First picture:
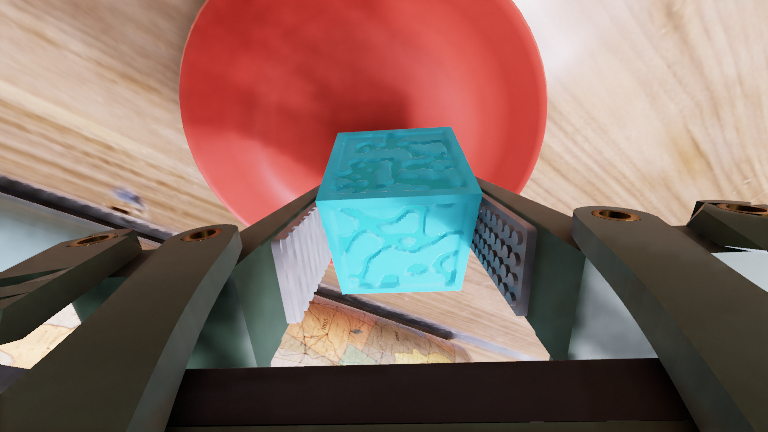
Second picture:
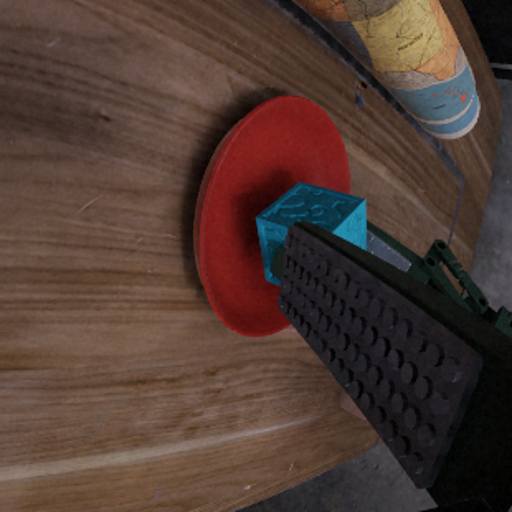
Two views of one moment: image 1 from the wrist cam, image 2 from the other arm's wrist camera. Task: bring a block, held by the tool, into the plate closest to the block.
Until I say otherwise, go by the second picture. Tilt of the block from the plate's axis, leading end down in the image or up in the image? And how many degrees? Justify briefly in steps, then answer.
Leading end at (283, 230)
10 mm back along its center line: (295, 234)
If it were straight, that would be at (295, 234)
The difference has a component of 0.4 px down in the image
At about 1.52 px/mm, that's 0.4 / 1.52 = 0.3 mm
Its tail end leans asin(0.3 / 10) = 2° that way, so its leading end points up in the image
Answer: 2° up
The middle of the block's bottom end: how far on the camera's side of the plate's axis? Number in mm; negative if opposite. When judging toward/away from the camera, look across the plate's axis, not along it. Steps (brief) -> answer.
The second picture: leading end at (283, 230), plate at (290, 221)
The first picture: leading end at (395, 177), plate at (368, 172)
Let g be the gap along the axis, d the offset away from the second picture's camera, and s the offset downward in the second picture
s ≈ 7.7 mm
In the second picture it looks -3.1 mm out along the axis: 0.83 g + 0.56 d - 0.01 s = -3.1
In the first picture it looks 14.0 mm across the axis (right is positive): -0.86 d + 0.51 s = 14.0
Solving: g = 4.3 mm, d = -11.7 mm
Answer: 11.7
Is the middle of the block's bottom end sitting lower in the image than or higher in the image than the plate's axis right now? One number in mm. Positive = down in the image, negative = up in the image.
7.7
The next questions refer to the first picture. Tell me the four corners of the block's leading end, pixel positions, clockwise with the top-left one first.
(338, 132), (451, 126), (441, 213), (353, 217)
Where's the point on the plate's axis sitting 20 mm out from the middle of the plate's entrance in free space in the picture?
(367, 197)
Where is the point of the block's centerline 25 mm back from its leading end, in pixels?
(397, 209)
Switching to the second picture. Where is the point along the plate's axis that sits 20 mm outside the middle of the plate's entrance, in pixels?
(314, 227)
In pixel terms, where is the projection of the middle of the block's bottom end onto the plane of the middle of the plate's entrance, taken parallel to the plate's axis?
(278, 229)
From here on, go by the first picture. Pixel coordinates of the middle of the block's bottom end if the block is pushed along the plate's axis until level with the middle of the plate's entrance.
(395, 172)
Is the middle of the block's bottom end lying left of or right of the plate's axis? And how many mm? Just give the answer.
14.0 mm right
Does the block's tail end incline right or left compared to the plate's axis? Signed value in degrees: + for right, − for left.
-1
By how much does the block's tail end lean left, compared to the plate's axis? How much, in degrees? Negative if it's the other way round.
1
